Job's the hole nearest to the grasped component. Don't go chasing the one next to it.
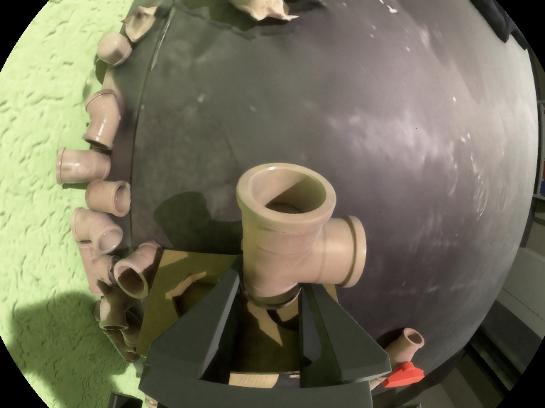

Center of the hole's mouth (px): [296, 301]
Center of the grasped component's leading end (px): [270, 282]
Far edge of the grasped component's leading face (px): [279, 259]
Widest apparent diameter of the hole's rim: 62 px
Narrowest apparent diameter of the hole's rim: 55 px
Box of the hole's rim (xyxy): [264, 275, 326, 330]
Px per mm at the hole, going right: 1.5
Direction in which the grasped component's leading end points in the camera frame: [-0.09, 0.76, 0.64]
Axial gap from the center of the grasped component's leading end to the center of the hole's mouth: 16.5 mm
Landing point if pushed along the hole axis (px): [268, 294]

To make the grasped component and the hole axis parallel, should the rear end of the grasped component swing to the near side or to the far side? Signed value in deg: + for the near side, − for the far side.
0

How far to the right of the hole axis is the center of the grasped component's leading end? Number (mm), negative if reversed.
-18.5

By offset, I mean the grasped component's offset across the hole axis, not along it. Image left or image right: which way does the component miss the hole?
Image left
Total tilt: 0 degrees
